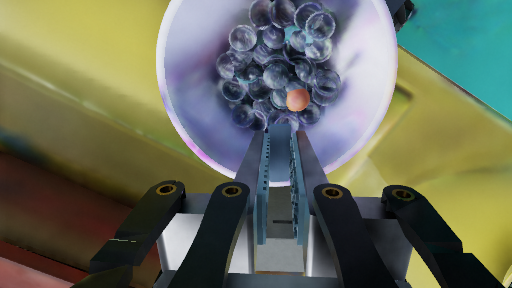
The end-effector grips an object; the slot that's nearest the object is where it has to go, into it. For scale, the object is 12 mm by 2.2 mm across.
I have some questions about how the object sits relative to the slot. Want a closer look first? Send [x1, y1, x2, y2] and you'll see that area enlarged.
[210, 110, 370, 270]
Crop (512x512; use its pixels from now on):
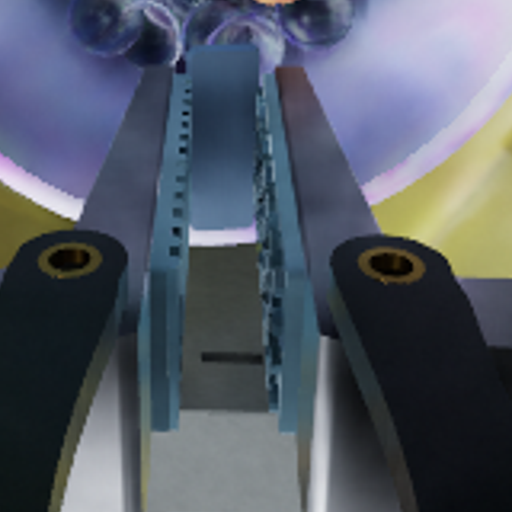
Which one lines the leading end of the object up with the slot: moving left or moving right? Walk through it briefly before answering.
Leading end at (221,228), slot at (232,358)
Gap along the axis ≈ 34.5 mm
Pushed straight in, it lands at (214,381)
Its miss has a component of 16.3 px left
Scale that way ≈ 5.12 px/mm
Offset = 16.3 / 5.12 = 3.2 mm
=> right
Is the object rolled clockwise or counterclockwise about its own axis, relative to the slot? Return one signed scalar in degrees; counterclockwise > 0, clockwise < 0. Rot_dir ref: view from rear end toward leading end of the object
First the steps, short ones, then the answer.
Across its leading end, its midline runs from (187,230) to (254,226)
Matched to the slot, that would run from (187,228) to (254,228)
So it's rolled about 6° counterclockwise
=> 6
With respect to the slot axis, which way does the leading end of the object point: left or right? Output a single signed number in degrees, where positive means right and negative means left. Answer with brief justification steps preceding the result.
Leading end at (221,228)
30 mm back along its center line: (224,72)
If it were straight, that would be at (227,72)
The difference has a component of 3.5 px left
At about 6.15 px/mm, that's 3.5 / 6.15 = 0.6 mm
Its rear end leans asin(0.6 / 30) = 1° that way, so its leading end points right
=> 1
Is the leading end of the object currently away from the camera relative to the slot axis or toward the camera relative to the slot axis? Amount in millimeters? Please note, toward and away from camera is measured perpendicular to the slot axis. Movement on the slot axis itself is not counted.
toward, 7.1 mm
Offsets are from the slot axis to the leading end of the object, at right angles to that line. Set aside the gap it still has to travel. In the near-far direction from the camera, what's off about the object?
It's too near the camera.
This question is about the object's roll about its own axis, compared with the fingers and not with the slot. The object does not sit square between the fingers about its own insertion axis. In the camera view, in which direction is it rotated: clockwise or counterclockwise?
Counterclockwise
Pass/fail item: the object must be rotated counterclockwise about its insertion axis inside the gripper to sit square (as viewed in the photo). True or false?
False
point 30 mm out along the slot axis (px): (238,230)
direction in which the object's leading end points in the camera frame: [0.02, 0.91, 0.42]
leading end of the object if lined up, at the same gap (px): (239,209)
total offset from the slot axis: 7.7 mm
